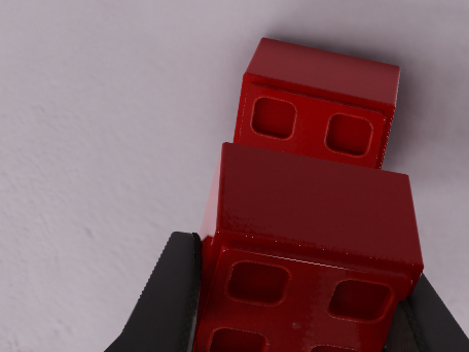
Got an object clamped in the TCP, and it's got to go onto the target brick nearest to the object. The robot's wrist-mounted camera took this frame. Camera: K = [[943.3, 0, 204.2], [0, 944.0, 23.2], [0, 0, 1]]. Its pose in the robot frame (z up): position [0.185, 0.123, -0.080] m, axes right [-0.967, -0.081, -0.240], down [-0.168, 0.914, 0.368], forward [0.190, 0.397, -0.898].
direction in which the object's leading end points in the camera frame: [0.06, -0.56, 0.82]
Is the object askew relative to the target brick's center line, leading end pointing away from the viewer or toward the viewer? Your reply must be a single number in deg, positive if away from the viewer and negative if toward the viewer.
-10.1
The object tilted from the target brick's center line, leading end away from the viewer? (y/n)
no
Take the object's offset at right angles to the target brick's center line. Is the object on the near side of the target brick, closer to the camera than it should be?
Yes
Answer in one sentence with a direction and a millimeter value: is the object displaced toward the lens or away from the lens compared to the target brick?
It is displaced 7.0 mm toward the lens.
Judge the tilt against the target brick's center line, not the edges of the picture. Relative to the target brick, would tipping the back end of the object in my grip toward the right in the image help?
No
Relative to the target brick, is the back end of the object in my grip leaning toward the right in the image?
Yes
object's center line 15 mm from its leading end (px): (296, 293)
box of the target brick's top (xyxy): [228, 82, 387, 233]
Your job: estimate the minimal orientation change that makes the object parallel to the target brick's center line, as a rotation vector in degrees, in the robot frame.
[11, 11, 0]
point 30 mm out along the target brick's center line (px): (280, 244)
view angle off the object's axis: 46.2°
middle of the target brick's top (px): (304, 159)
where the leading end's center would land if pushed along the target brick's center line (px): (319, 132)
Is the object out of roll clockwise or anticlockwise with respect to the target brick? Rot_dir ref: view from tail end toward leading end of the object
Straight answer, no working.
clockwise
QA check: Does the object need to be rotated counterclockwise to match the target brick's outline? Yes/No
Yes
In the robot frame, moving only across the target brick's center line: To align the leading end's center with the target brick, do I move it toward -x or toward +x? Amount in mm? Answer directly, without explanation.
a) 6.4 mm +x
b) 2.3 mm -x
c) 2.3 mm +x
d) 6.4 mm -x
c
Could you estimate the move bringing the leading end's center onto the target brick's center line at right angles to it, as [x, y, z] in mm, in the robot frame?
[2.3, 6.8, 0.0]
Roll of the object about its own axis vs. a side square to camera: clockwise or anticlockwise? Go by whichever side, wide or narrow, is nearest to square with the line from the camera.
clockwise
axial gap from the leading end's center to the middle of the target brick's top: 32.8 mm
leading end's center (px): (294, 223)
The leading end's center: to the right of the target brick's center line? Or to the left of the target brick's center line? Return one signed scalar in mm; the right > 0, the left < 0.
1.5
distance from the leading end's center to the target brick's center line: 7.1 mm
